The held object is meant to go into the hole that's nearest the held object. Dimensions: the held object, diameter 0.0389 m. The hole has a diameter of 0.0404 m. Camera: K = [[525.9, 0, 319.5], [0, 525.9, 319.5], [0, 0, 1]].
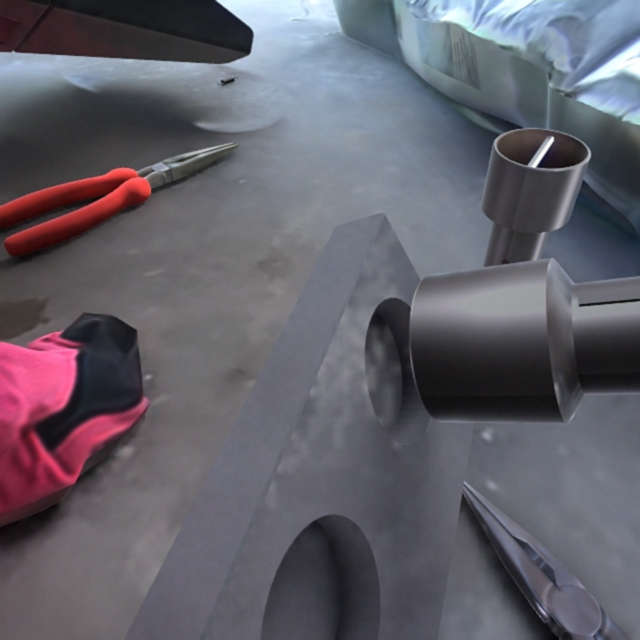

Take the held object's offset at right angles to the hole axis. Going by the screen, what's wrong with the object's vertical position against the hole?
It's high

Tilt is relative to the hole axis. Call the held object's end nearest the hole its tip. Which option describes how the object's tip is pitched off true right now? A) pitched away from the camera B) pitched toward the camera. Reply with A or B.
B

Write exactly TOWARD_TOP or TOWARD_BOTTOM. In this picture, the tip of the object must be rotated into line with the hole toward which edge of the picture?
TOWARD_BOTTOM

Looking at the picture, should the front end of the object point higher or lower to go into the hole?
lower
